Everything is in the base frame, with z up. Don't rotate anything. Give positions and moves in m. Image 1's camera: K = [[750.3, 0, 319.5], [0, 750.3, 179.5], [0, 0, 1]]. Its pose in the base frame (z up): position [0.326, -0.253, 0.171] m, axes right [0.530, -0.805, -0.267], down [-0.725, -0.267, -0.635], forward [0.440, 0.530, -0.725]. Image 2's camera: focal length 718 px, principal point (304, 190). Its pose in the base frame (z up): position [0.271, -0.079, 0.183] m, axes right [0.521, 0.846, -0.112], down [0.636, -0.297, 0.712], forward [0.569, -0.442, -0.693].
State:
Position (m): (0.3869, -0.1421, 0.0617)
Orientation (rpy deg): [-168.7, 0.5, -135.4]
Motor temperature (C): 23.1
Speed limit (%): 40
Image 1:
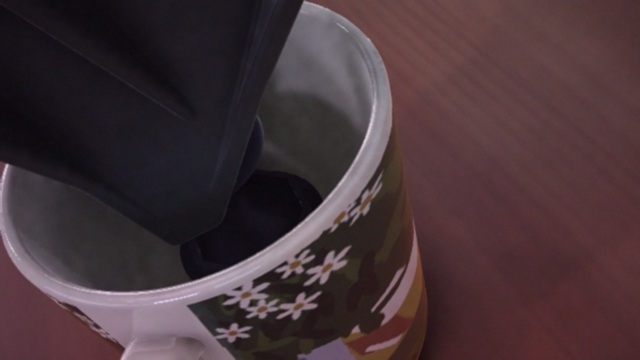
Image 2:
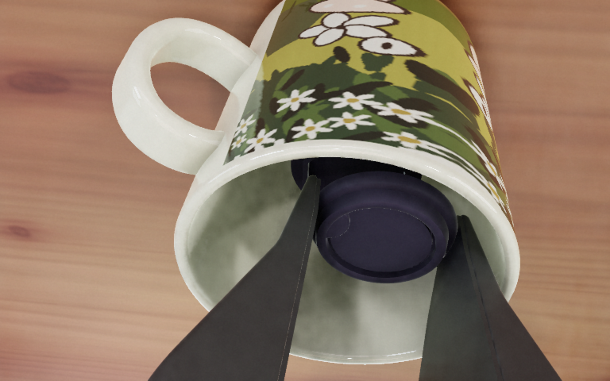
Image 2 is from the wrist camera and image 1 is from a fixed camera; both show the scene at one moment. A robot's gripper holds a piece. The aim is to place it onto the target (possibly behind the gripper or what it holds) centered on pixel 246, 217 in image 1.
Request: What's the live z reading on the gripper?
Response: 0.0617 m
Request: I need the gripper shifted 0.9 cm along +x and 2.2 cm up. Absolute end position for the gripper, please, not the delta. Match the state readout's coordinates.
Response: (0.3959, -0.1421, 0.0837)
